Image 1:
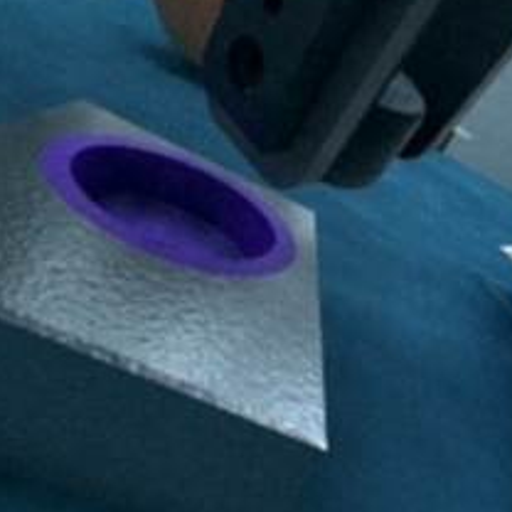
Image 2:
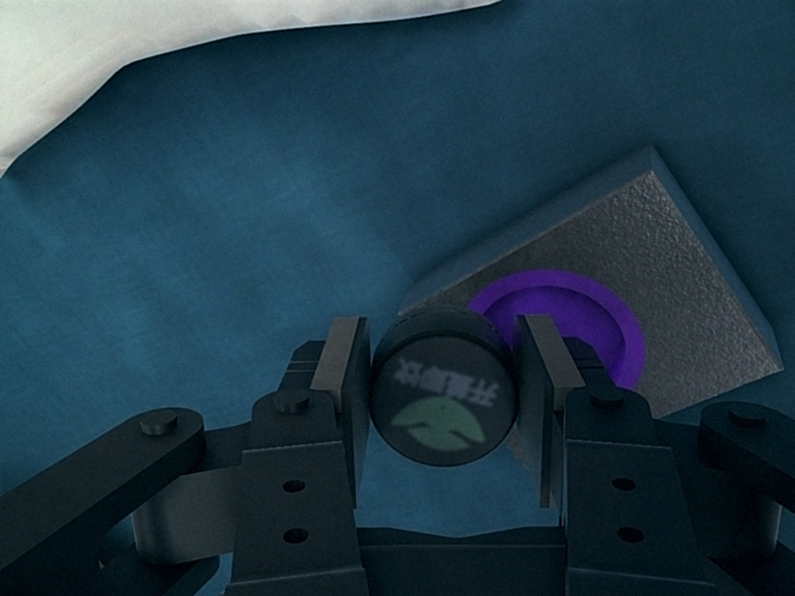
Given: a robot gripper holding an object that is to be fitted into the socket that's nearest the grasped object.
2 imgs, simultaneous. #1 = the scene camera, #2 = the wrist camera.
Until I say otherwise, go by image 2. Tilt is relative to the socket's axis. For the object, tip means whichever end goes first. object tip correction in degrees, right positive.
9
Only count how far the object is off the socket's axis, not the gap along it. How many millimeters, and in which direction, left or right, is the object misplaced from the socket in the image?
20.9 mm, left
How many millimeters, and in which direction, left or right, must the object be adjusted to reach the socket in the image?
20.9 mm, right
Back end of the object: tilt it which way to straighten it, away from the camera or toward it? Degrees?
Away from the camera, 14°
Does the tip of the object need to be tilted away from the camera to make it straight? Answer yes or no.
no
